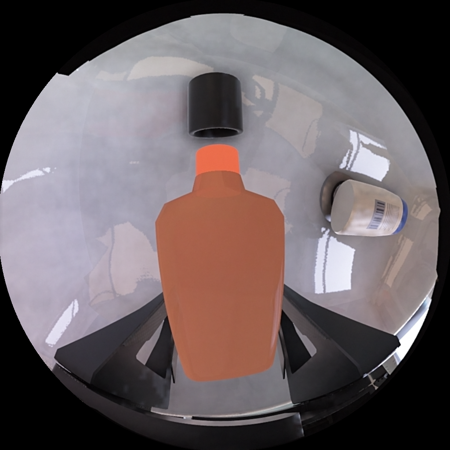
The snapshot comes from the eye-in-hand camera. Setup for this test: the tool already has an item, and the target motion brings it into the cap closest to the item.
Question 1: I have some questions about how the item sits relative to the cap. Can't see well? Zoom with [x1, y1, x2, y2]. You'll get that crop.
[100, 110, 320, 330]
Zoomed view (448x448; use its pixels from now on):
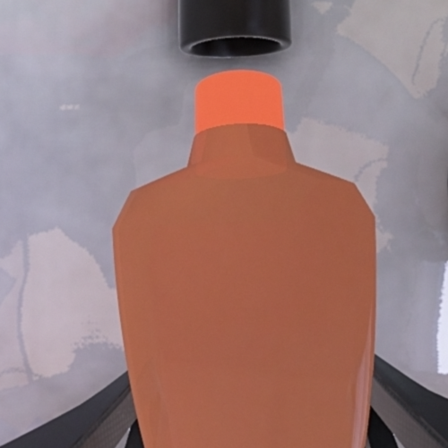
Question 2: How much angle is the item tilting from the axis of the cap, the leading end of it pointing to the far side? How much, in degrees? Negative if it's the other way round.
19.8
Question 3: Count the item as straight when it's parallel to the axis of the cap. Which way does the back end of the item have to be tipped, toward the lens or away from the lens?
Away from the lens
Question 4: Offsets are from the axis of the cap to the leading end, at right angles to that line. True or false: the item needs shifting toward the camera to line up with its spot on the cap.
False
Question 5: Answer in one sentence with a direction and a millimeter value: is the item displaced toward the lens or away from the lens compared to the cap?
It is displaced 2 mm toward the lens.
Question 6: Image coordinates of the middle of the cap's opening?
[235, 48]
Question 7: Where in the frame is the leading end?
[238, 89]
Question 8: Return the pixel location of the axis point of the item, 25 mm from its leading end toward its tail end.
[242, 179]
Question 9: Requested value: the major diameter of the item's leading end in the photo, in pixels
86
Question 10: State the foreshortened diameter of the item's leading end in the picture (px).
35
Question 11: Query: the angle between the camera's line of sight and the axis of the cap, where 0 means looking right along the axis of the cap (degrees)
77.6
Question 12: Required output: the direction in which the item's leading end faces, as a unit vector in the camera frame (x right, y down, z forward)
[-0.05, -1.00, -0.02]
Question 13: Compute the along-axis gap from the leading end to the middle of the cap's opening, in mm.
12
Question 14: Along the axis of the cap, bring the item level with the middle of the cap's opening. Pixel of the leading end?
[236, 46]
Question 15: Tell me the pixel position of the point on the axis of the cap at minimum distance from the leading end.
[237, 90]
